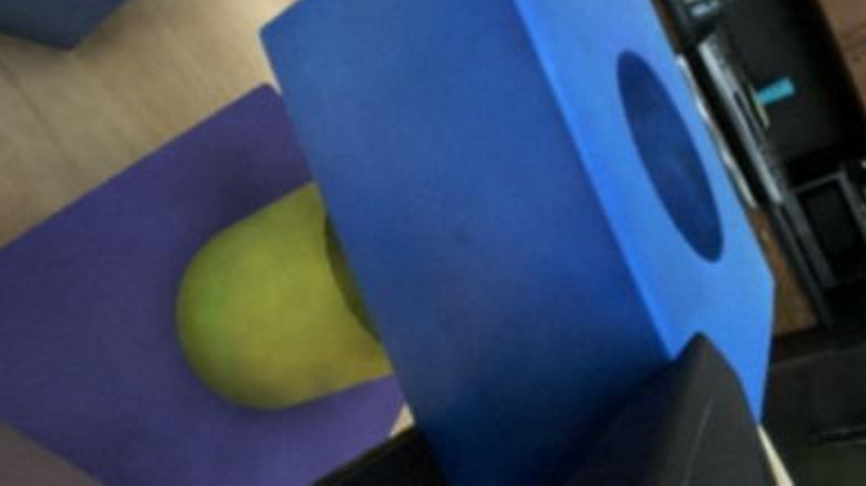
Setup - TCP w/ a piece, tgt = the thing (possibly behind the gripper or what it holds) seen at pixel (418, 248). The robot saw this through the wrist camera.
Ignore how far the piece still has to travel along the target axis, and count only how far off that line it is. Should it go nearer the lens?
Yes
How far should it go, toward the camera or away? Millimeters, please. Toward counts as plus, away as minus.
+14 mm
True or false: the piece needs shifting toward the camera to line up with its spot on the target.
True
